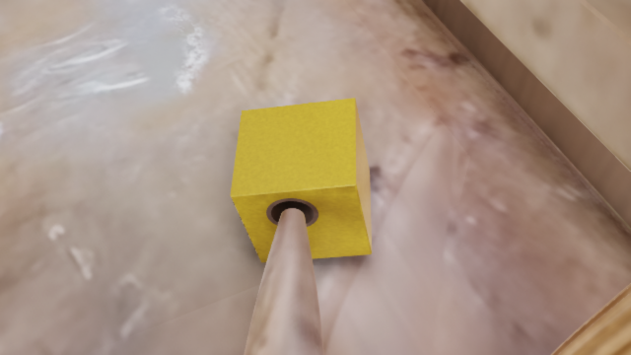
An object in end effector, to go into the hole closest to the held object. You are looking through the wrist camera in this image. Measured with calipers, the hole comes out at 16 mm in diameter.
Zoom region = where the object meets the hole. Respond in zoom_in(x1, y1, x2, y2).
zoom_in(160, 75, 440, 355)
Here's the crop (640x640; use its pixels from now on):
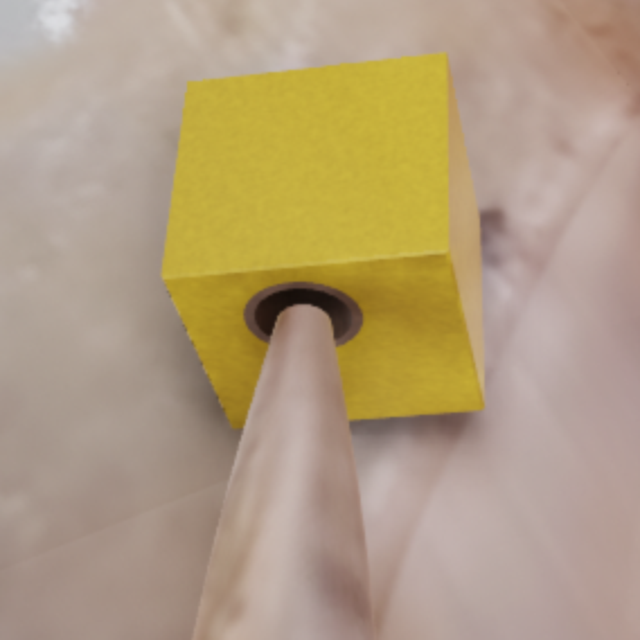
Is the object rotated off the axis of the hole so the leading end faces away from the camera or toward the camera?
away
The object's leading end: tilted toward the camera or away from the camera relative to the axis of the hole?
away
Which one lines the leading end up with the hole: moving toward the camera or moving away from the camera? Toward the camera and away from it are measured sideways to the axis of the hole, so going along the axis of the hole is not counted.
away
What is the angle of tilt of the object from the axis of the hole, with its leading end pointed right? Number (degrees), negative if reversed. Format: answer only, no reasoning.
0
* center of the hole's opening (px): [303, 317]
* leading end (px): [304, 314]
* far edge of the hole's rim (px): [301, 346]
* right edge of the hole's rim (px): [352, 320]
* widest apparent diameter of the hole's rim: 98 px
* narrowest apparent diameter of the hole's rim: 57 px
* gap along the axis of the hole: 6 mm
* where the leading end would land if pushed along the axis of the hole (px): [306, 282]
